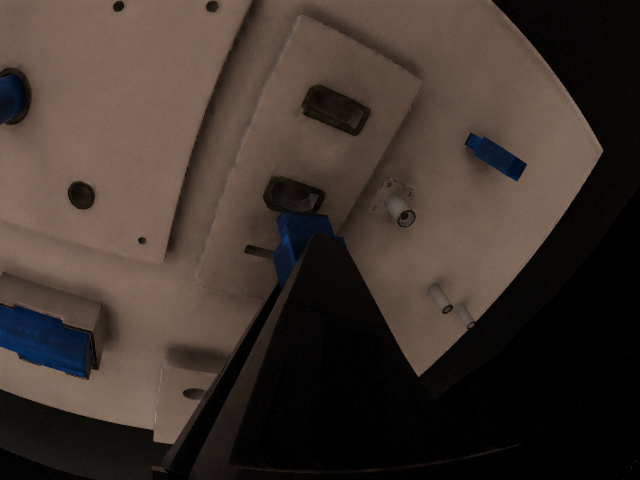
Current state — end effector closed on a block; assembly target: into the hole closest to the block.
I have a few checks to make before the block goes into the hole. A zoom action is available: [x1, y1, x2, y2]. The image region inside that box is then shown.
[230, 170, 330, 270]
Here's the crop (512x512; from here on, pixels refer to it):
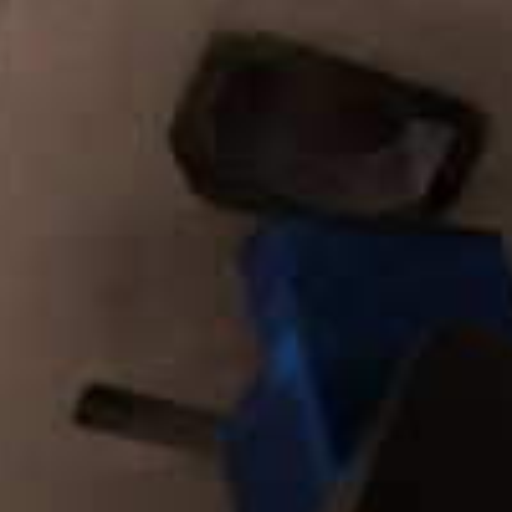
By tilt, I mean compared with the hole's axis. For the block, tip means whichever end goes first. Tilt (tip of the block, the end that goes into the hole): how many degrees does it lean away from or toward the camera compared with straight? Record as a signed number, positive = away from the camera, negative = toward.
-21.9°
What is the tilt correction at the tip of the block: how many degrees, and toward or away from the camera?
21.9° away from the camera
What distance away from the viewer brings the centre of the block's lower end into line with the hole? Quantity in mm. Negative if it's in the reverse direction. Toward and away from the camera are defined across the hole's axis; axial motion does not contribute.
-0.3
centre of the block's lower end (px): (359, 258)
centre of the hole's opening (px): (322, 150)
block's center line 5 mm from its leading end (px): (378, 319)
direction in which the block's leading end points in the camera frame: [-0.28, -0.83, 0.49]
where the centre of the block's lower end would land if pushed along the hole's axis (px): (326, 153)
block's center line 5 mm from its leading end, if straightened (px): (372, 300)
